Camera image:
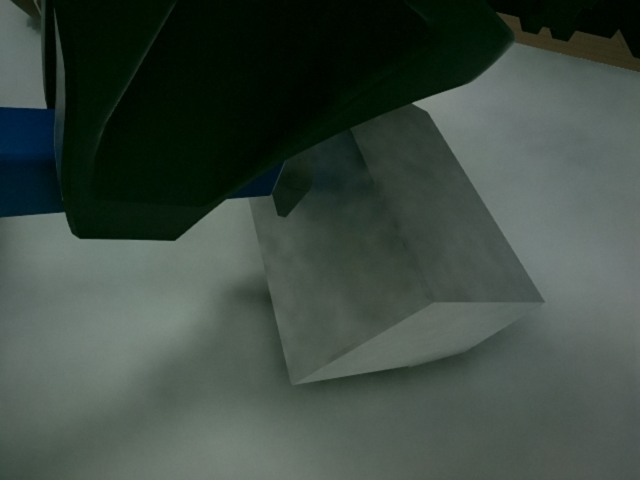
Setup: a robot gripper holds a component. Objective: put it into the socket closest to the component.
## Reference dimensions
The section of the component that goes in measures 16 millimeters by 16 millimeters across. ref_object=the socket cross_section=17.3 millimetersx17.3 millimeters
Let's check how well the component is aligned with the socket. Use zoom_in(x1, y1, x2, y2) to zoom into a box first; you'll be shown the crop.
zoom_in(180, 80, 380, 280)
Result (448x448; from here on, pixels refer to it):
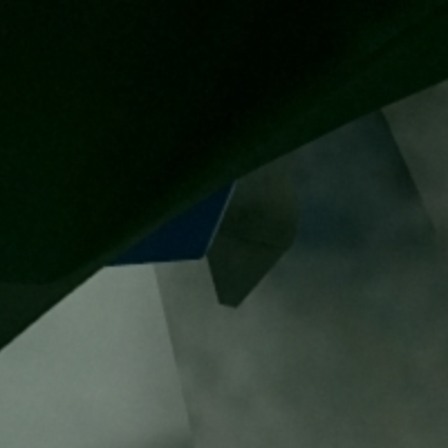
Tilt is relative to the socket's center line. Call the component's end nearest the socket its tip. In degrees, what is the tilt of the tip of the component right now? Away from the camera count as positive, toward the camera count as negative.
-2°
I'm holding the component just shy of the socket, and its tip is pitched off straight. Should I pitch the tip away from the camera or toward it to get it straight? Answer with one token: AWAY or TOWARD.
AWAY
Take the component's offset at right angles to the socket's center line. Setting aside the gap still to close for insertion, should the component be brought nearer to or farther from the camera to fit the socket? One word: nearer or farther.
nearer
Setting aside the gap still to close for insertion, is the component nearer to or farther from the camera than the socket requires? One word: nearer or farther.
farther
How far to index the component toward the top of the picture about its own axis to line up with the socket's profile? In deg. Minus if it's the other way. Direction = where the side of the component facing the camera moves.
-2
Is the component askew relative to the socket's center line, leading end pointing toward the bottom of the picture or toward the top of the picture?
up
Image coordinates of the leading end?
[209, 173]
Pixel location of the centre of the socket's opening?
[245, 217]
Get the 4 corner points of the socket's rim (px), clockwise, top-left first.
[266, 110], [307, 226], [224, 322], [193, 210]
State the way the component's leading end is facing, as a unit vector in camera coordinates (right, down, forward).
[0.84, -0.14, 0.53]
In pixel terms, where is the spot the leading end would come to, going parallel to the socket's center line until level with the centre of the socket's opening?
[233, 180]
